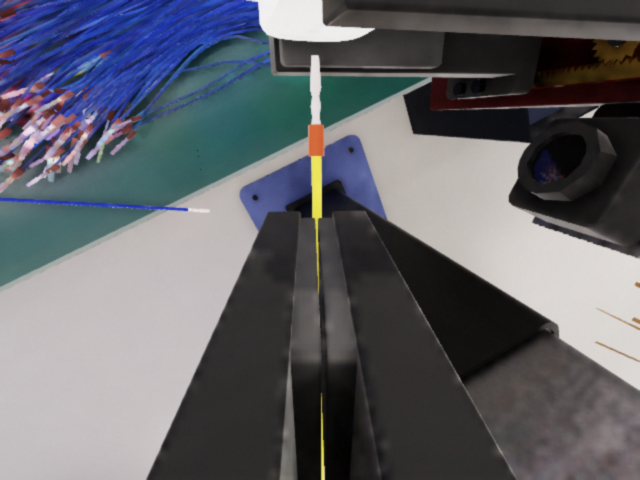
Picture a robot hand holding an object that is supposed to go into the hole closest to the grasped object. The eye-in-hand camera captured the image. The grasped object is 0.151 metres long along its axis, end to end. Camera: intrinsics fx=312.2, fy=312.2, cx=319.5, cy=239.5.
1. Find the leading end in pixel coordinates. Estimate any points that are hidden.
(315, 56)

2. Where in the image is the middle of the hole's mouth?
(315, 33)

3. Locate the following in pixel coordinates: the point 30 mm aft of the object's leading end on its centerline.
(317, 218)

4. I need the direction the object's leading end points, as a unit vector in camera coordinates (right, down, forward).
[-0.01, -0.98, -0.22]

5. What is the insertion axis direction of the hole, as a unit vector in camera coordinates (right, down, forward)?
[-0.01, -0.93, -0.36]

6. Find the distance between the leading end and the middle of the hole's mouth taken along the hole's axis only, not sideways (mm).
3 mm

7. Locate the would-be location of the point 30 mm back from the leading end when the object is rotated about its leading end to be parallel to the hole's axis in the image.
(317, 213)

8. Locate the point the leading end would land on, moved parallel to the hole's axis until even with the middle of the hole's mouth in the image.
(314, 34)

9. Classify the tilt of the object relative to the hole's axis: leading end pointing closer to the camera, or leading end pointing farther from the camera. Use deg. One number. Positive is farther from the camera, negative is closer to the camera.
+8.8

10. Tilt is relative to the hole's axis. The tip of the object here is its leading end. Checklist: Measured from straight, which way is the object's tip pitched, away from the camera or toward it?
The tip is pitched 8.8° away from the camera.
